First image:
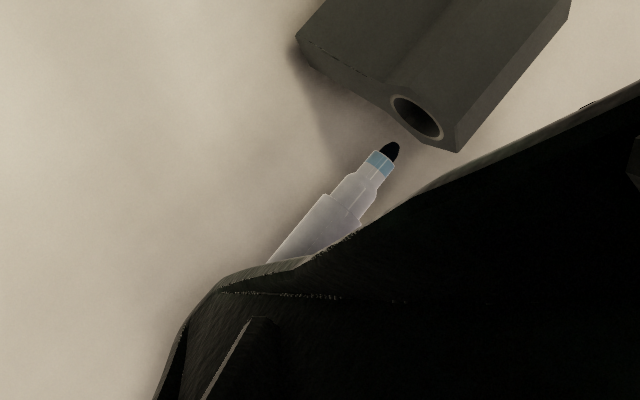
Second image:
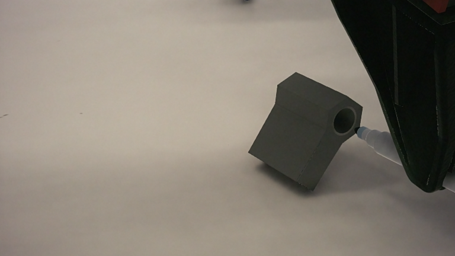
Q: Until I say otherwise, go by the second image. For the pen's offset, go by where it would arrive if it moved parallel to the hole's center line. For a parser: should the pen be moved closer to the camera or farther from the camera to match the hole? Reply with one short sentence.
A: It should be moved closer to the camera.
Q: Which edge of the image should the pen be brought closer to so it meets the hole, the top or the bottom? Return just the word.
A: top
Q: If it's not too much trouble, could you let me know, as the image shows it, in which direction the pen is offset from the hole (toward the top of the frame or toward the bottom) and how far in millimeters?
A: Toward the bottom of the frame, 1.0 mm
